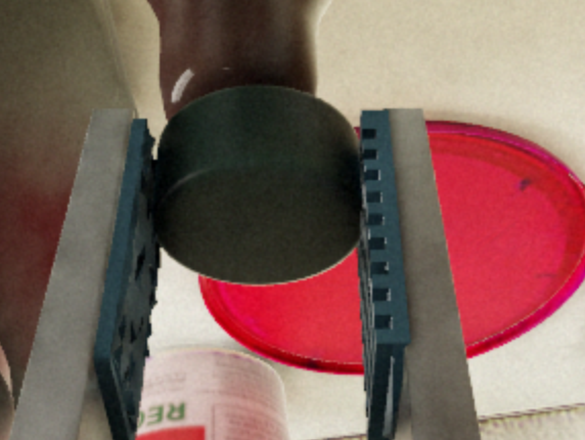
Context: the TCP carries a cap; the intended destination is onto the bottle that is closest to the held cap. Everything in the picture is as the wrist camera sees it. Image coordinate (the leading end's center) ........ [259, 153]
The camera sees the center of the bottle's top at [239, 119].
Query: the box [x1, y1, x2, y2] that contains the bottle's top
[175, 72, 302, 161]
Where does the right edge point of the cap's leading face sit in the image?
[360, 153]
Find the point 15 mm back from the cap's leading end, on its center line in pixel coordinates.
[260, 231]
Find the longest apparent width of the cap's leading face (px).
203 px
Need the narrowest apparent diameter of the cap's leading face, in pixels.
130 px
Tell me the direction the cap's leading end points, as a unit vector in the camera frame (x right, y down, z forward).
[-0.04, -0.79, 0.61]
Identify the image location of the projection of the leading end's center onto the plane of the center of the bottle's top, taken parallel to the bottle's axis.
[258, 104]
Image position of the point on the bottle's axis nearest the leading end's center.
[239, 167]
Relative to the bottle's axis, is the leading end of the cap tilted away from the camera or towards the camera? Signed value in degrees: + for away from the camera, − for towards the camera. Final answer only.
-2
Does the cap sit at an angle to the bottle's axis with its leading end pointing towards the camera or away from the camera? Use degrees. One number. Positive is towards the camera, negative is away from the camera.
+2
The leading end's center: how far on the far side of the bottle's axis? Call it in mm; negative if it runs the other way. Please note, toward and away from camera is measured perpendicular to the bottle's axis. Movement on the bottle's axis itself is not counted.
-3.5
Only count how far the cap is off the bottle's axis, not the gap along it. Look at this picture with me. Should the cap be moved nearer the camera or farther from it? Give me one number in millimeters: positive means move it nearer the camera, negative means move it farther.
-3.5 mm
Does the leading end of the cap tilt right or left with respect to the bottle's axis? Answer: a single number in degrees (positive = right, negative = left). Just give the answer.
0
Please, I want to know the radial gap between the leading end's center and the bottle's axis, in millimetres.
4.7 mm
